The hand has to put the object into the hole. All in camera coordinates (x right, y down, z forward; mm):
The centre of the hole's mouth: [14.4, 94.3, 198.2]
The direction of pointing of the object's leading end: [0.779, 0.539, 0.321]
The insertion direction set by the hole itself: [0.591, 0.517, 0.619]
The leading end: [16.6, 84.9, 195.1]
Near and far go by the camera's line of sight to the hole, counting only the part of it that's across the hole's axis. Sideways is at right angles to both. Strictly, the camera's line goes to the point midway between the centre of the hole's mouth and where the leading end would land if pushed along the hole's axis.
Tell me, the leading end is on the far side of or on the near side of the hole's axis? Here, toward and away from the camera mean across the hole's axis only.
Near side
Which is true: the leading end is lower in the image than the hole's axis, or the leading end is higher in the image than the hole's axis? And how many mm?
7.8 mm higher
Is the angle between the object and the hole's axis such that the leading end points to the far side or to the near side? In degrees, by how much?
20° to the near side
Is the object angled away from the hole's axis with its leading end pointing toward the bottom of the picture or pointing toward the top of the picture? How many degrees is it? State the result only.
3° down
